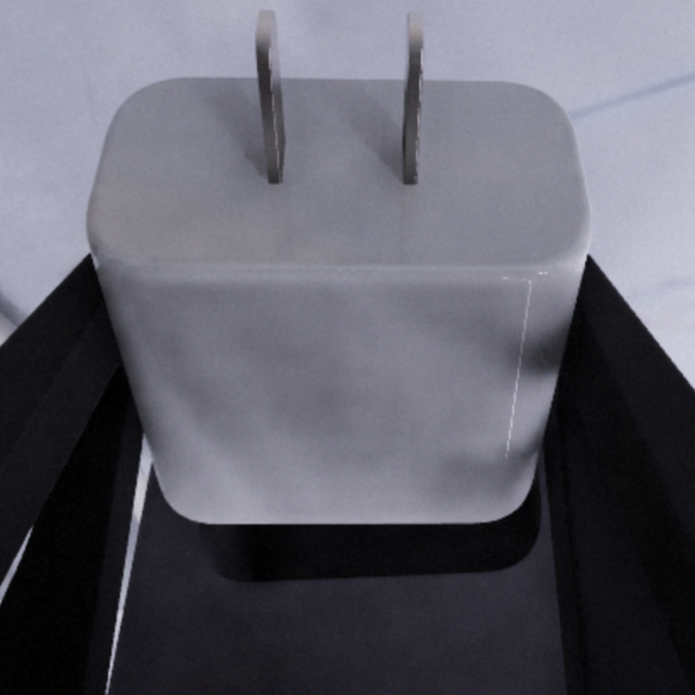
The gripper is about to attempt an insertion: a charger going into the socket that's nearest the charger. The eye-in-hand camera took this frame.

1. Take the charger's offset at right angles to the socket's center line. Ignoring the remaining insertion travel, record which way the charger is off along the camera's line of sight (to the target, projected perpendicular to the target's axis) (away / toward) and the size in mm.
Toward, 4.8 mm

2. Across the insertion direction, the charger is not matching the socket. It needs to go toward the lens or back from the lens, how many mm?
Back from the lens, 4.8 mm.

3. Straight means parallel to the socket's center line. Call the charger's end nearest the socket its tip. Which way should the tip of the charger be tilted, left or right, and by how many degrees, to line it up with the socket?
Right, 8 degrees

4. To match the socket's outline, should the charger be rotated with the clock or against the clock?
with

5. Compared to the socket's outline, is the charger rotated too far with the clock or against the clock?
against

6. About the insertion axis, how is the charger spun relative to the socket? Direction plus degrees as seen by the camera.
CCW 2°

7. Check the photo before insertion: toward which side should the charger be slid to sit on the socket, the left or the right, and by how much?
The right, 1.2 mm

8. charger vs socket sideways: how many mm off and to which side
1.2 mm, left

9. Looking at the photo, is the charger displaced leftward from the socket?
Yes
